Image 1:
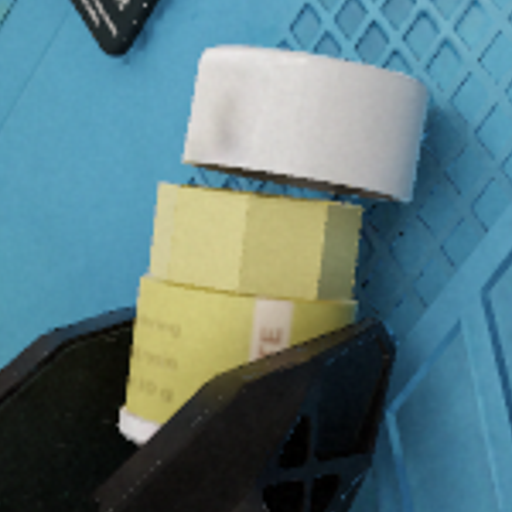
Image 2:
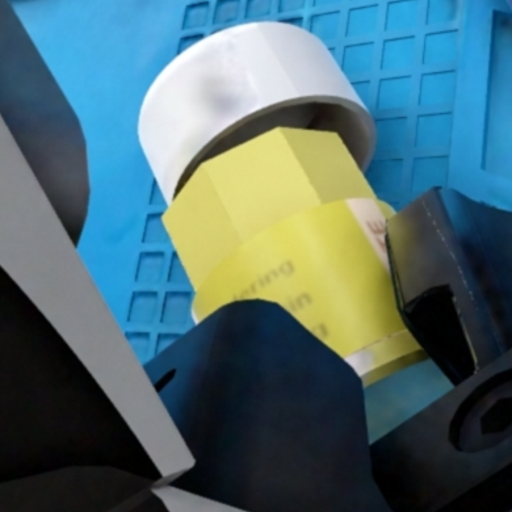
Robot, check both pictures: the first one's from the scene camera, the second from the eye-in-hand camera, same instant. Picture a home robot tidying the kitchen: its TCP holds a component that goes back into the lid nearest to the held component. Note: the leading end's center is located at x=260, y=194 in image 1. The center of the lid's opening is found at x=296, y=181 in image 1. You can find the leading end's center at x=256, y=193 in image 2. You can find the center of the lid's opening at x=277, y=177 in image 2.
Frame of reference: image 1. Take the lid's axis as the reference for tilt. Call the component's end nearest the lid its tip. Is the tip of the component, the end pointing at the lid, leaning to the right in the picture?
No
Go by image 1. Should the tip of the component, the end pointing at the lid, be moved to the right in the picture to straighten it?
Yes
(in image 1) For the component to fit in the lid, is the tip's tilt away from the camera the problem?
No
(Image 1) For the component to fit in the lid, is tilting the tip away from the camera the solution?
Yes
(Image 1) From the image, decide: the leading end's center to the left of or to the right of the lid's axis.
Left
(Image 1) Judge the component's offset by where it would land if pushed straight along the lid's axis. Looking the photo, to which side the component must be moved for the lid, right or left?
Right
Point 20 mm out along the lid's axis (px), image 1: x=273, y=313
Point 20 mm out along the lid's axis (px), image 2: x=332, y=278
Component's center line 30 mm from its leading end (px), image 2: x=347, y=363
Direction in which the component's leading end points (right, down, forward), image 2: [-0.44, -0.77, 0.46]
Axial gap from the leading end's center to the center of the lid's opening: 2.8 mm
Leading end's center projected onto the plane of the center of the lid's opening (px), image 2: x=249, y=179
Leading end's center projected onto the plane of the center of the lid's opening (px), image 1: x=263, y=176
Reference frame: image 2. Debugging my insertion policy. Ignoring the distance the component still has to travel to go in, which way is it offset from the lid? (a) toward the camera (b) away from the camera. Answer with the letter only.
a
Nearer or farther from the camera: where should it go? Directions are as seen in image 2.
farther
